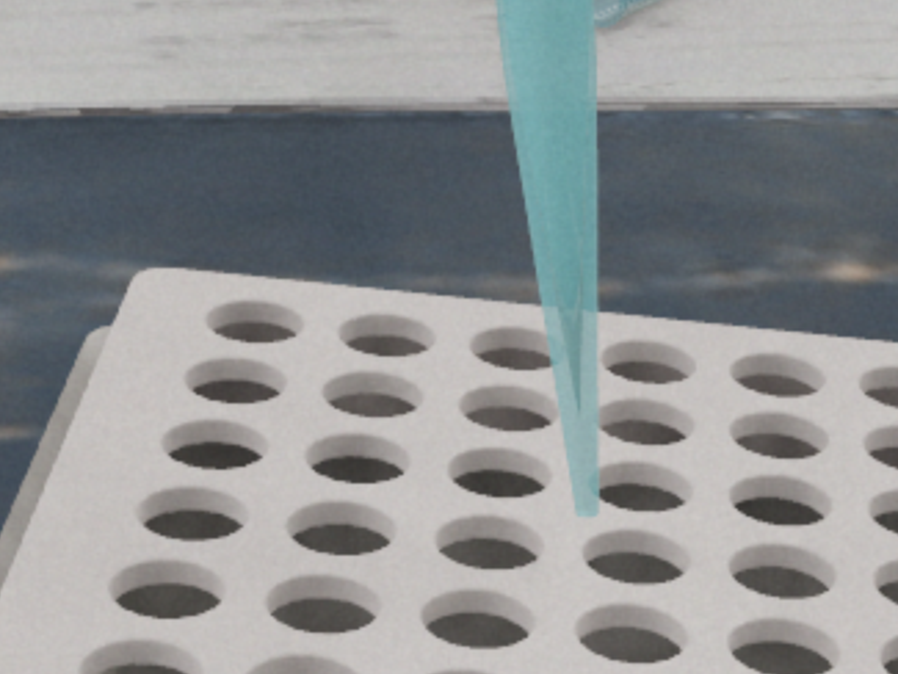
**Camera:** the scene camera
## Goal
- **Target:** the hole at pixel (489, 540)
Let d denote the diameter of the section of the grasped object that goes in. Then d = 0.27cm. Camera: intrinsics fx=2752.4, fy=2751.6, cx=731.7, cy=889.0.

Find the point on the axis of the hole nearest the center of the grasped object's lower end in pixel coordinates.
(493, 490)
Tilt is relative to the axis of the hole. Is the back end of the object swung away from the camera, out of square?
Yes
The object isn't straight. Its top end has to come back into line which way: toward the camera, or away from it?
toward
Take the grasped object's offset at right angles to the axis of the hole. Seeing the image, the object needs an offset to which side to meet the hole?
The left
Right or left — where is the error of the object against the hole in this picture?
Right
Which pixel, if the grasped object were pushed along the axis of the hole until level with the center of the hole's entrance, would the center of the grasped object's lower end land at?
(582, 565)
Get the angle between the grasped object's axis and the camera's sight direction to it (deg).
70°
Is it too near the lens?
Yes
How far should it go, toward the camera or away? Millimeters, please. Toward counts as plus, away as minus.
-2.2 mm
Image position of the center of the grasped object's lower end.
(587, 513)
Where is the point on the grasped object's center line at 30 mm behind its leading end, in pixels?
(551, 79)
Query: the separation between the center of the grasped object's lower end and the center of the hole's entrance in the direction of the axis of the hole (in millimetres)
4.1 mm
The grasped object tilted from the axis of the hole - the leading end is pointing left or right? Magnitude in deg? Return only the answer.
Right, 9°
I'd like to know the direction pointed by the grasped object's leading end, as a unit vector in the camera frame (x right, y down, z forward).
[0.05, 0.88, 0.46]
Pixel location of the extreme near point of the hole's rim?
(486, 568)
